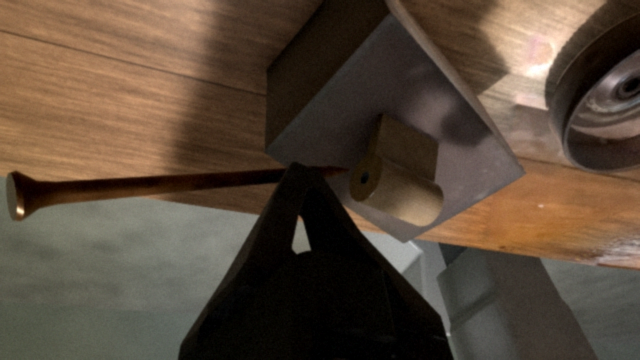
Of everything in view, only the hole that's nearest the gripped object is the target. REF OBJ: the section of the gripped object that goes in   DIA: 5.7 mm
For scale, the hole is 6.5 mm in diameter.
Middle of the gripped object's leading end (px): (348, 169)
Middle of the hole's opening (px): (364, 177)
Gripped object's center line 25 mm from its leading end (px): (313, 172)
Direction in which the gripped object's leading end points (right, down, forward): [0.67, -0.07, 0.74]
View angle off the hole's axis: 57°
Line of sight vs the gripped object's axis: 38°
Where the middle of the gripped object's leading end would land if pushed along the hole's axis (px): (367, 178)
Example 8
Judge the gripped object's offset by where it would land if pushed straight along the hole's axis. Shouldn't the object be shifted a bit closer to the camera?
No
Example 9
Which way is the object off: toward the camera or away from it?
Toward the camera, 2 mm.
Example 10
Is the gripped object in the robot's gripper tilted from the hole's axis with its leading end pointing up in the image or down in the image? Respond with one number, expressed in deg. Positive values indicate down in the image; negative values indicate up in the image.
-17
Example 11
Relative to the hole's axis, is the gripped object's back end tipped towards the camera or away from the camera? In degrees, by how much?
25° towards
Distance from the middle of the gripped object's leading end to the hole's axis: 2 mm
